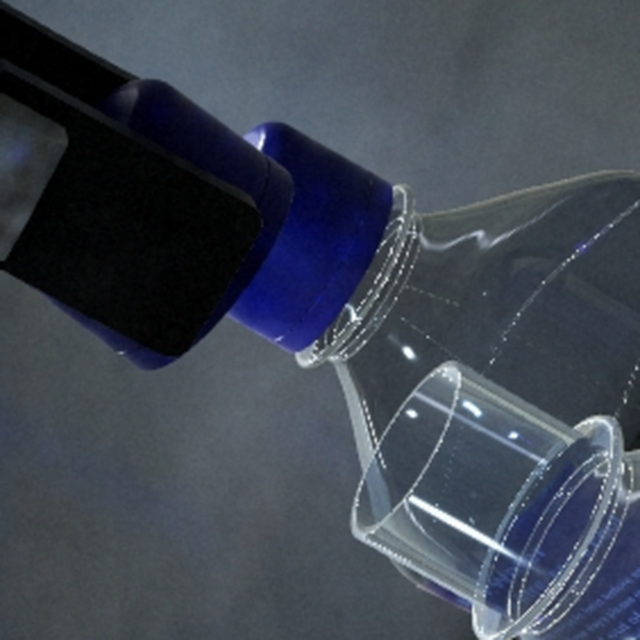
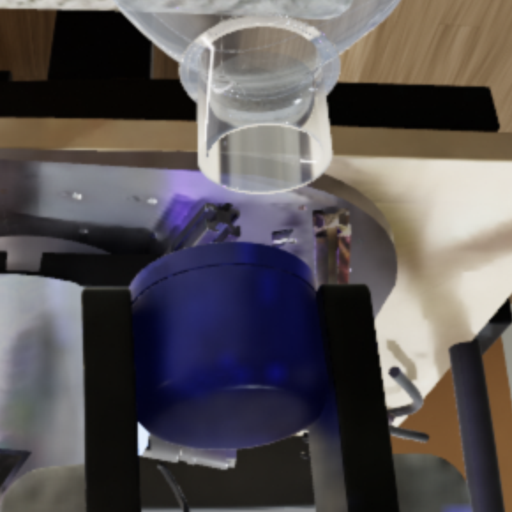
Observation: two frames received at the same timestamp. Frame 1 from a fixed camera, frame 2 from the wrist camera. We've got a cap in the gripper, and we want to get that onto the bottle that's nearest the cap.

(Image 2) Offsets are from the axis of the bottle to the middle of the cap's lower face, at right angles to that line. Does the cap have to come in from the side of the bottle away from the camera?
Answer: No

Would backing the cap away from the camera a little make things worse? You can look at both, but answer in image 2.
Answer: No

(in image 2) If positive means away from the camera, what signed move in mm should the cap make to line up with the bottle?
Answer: +7.1 mm

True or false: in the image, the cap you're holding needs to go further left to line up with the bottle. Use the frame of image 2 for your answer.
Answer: False

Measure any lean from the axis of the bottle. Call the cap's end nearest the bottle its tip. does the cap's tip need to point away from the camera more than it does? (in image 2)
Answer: no

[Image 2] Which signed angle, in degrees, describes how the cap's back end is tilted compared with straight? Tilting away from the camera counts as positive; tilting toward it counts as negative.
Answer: -7°

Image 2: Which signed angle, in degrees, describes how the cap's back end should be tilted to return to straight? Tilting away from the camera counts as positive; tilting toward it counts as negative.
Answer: +7°

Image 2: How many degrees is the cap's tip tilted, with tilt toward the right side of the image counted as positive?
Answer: -4°
